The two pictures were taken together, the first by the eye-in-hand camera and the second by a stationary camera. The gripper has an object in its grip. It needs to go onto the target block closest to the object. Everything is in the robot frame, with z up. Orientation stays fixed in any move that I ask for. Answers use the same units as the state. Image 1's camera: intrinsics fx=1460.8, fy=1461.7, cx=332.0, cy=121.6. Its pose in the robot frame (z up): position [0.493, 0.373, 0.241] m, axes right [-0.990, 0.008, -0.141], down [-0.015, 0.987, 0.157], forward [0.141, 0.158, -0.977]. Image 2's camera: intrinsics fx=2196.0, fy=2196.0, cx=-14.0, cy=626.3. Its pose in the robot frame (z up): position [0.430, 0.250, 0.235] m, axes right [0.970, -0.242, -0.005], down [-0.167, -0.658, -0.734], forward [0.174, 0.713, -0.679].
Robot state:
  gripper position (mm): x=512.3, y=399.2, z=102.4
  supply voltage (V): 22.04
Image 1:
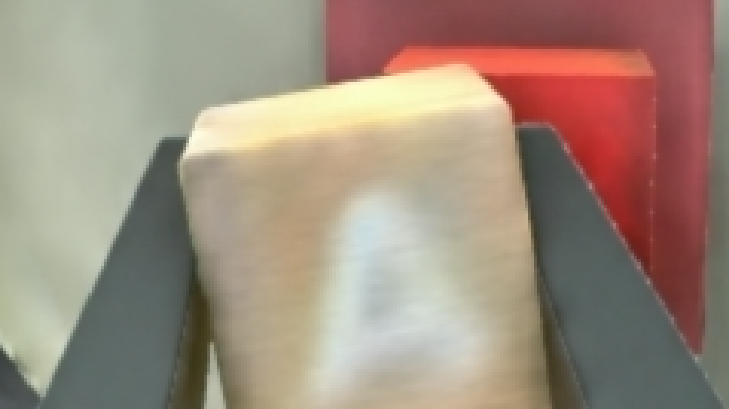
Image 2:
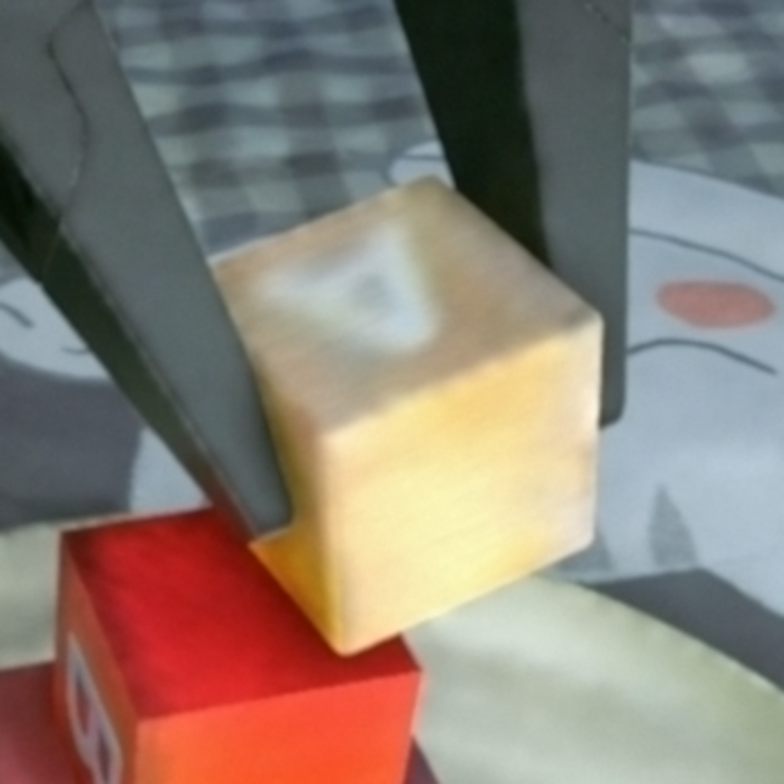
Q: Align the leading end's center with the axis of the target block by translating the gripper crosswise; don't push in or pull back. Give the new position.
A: x=495.8, y=399.4, z=102.4

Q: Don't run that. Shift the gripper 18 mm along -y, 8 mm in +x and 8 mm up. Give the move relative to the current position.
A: x=8.0, y=-18.0, z=8.0
